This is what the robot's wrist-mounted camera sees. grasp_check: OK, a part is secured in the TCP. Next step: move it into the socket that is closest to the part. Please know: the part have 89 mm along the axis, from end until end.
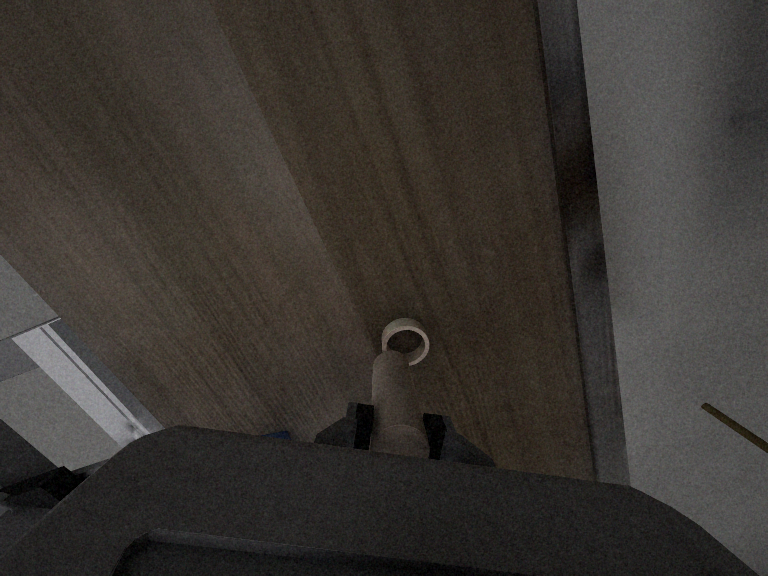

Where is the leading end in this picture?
[390, 367]
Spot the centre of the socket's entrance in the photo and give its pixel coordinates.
[405, 346]
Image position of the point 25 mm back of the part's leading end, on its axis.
[392, 383]
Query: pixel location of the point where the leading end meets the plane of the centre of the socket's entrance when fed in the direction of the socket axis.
[390, 357]
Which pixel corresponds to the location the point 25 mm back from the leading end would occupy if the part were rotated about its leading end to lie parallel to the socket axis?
[393, 388]
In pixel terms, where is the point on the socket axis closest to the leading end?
[407, 356]
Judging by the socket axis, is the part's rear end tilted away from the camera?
no
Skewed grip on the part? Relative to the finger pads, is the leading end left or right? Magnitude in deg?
left, 1 degree
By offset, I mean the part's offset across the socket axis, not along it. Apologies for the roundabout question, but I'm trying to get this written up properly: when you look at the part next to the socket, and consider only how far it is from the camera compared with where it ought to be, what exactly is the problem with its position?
It's too far from the camera
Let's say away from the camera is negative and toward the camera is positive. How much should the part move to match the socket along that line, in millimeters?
+8.4 mm
